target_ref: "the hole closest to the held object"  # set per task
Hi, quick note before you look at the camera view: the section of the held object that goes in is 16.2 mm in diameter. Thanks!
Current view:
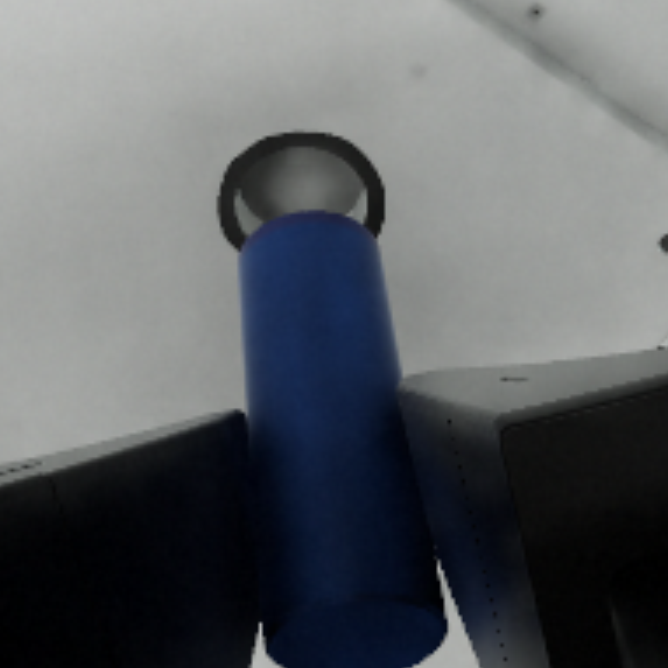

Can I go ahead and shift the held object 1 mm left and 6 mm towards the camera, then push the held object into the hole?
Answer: No. That move goes the wrong way. Tilt the held object's back end 3° left and 14° towards the camera, pivoting on its leading end. Shift the held object 1 mm left and 6 mm away from the camera. Then guide it straight in.
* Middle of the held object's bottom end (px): (309, 259)
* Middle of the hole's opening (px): (301, 205)
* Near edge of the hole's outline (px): (299, 146)
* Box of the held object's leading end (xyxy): [237, 207, 380, 308]
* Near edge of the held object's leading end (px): (308, 207)
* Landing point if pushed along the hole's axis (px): (305, 163)
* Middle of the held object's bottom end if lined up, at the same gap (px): (304, 305)
